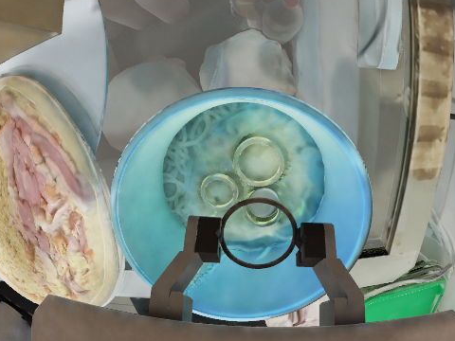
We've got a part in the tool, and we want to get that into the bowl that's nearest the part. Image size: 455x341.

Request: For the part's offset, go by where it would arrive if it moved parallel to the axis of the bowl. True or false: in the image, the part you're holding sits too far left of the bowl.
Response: False
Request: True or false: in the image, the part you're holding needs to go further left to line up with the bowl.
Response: True
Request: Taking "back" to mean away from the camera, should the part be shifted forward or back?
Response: back
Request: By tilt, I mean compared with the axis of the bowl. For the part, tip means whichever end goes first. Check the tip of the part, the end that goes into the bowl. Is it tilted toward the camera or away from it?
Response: Away from it
